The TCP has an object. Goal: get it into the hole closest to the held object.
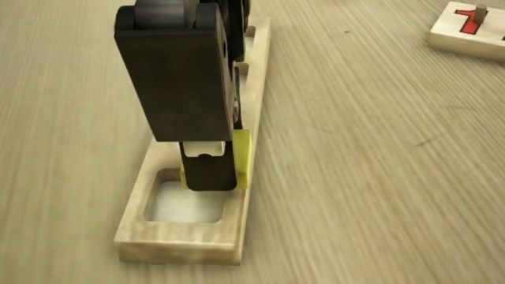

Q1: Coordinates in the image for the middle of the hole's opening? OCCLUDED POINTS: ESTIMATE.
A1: (187, 193)
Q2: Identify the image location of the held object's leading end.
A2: (219, 167)
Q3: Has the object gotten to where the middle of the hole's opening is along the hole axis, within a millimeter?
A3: No
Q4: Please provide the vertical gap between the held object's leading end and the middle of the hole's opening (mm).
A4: 7.8 mm
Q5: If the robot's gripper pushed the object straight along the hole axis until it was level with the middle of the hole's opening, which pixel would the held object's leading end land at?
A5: (220, 179)
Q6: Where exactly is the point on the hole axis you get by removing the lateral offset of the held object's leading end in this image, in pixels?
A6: (185, 181)
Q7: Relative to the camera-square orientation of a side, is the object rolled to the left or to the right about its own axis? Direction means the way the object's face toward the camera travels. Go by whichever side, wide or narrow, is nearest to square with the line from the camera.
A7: Left
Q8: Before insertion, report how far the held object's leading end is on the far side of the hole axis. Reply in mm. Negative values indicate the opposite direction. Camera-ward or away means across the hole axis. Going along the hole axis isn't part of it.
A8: +5.9
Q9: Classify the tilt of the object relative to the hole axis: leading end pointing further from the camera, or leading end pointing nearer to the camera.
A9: Nearer
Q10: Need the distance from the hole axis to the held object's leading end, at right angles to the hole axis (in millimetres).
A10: 17.3 mm
